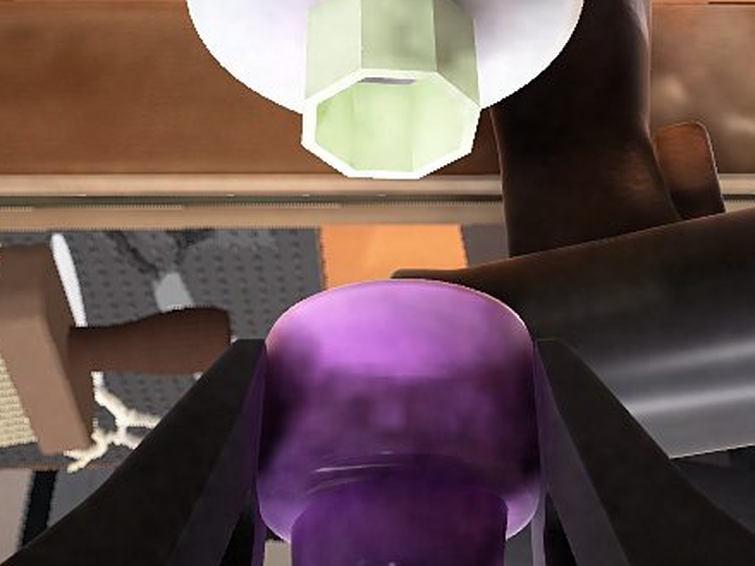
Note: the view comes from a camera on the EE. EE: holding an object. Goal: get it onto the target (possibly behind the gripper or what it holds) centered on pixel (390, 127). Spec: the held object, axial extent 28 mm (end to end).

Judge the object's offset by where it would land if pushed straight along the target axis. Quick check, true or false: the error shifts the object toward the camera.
True
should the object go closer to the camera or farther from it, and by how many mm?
farther from the camera, 3 mm
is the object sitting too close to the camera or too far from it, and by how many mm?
too close to the camera, 3 mm
